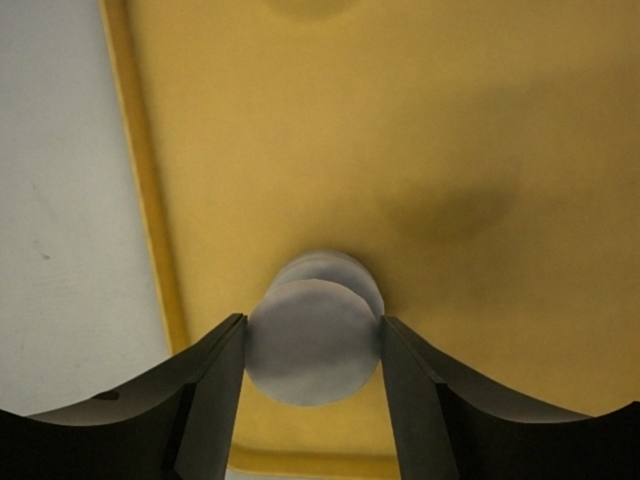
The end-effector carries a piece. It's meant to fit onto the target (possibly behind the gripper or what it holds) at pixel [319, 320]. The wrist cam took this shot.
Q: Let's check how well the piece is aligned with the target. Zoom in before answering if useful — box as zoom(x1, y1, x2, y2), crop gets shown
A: zoom(210, 200, 450, 440)
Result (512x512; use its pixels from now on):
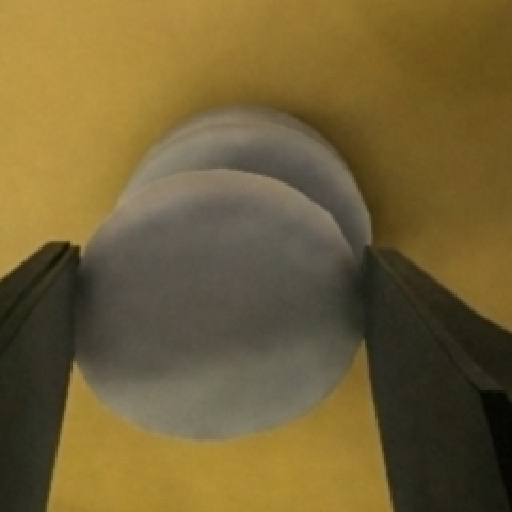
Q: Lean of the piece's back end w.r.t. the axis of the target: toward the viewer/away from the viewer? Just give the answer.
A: away
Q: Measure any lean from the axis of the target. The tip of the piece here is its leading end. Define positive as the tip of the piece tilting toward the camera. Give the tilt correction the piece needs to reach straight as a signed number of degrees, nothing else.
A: -4
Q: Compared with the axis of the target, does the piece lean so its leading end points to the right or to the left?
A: left
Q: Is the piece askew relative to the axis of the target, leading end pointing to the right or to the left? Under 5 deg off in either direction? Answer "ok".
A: left
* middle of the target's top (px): (232, 256)
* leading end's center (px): (216, 302)
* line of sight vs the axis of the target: 27 deg
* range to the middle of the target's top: 17.3 cm
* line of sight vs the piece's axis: 36 deg
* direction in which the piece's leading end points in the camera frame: [-0.06, -0.37, 0.93]
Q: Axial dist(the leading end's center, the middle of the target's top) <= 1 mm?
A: no
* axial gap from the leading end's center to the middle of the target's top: 0.0200 m
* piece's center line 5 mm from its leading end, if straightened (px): (211, 316)
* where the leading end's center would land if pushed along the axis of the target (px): (233, 254)
